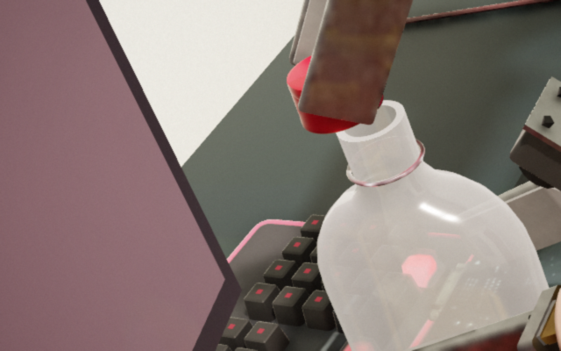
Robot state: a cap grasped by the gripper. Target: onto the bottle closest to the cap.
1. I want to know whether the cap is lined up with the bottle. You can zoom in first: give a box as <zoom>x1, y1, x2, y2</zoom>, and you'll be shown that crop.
<zoom>240, 30, 450, 240</zoom>
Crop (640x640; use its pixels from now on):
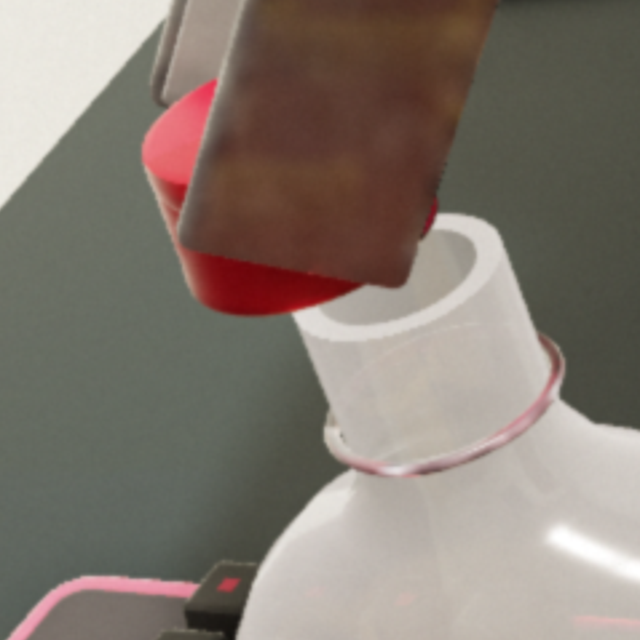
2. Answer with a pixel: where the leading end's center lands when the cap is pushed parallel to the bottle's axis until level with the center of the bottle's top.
x=318, y=257
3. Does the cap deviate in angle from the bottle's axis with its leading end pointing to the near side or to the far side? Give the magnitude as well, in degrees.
near side, 1°
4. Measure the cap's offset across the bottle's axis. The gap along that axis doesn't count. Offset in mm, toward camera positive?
-11 mm
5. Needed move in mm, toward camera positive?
11 mm
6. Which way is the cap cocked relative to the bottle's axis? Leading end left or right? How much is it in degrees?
left, 1°
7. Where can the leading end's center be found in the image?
x=312, y=242
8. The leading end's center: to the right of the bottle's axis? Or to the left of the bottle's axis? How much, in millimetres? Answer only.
left, 8 mm
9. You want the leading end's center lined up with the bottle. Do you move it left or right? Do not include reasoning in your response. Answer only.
right
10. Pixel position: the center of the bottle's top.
x=396, y=276
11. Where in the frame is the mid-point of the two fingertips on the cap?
x=273, y=182
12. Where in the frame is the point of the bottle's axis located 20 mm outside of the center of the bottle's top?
x=339, y=129
